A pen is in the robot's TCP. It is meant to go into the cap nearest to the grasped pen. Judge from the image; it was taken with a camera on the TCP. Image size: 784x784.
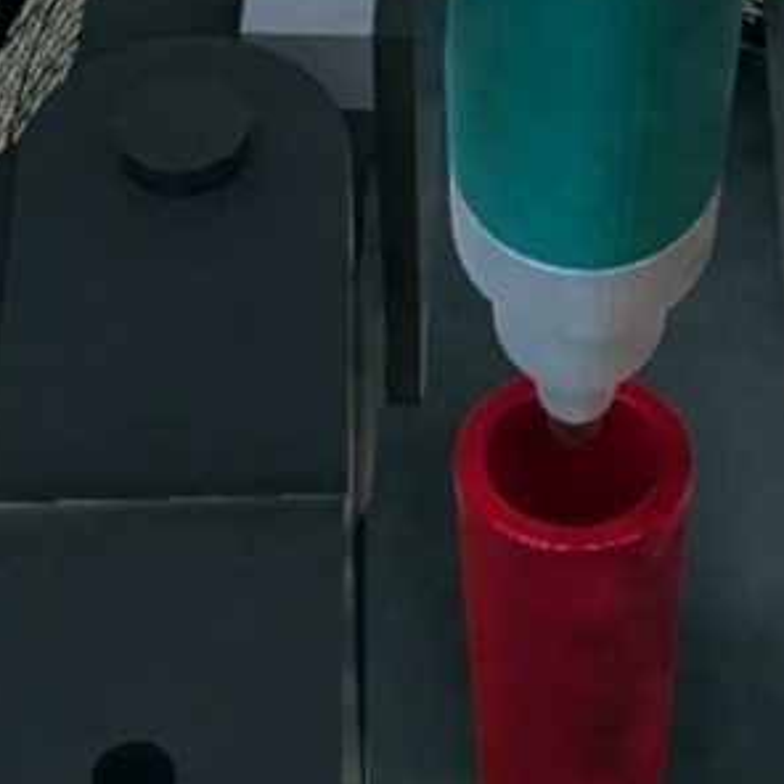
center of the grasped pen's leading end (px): x=574, y=426
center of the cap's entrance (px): x=573, y=455
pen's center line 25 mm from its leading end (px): x=580, y=280
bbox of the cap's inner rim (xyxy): [485, 388, 662, 524]
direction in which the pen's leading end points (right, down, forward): [0.00, 0.44, 0.90]
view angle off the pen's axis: 21.5°
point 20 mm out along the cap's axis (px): x=575, y=260
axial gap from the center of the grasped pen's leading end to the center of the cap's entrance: 1.9 mm
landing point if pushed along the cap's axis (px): x=574, y=444
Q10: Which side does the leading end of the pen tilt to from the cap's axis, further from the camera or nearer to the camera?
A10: further
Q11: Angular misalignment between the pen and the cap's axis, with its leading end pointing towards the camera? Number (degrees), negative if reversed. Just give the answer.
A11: -18.5
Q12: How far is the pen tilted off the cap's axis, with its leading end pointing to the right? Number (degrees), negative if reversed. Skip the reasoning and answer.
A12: -0.7
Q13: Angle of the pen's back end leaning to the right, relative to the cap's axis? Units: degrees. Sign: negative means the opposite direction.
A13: 0.7
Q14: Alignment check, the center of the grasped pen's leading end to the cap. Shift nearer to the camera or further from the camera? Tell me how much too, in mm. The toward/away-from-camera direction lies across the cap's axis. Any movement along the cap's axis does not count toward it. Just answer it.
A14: nearer, 1.0 mm
